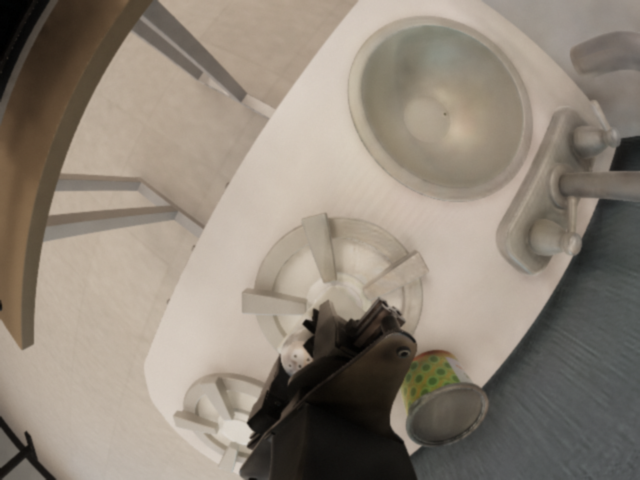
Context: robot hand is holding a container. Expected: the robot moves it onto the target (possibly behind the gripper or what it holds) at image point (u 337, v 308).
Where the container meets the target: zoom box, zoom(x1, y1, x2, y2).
zoom(220, 240, 400, 420)
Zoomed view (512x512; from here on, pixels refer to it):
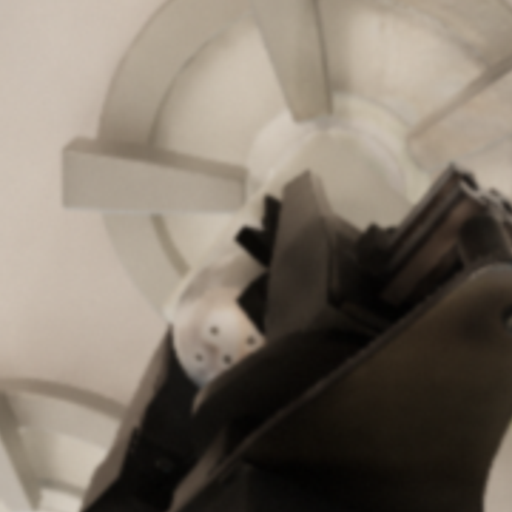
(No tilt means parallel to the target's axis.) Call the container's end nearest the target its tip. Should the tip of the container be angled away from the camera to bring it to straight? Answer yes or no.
no
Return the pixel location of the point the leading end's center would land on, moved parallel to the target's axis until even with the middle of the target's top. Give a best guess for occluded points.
(332, 202)
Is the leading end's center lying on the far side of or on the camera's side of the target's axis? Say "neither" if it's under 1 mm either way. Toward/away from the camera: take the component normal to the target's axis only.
Far side
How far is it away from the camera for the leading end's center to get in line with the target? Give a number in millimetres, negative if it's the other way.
-2
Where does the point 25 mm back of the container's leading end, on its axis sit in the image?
(305, 258)
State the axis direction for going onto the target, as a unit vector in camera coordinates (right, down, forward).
[0.07, -0.14, 0.99]
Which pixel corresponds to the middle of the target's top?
(335, 194)
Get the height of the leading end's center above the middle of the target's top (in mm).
15
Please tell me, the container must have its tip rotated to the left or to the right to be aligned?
To the left.
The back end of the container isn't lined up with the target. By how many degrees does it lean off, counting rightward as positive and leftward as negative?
-12°
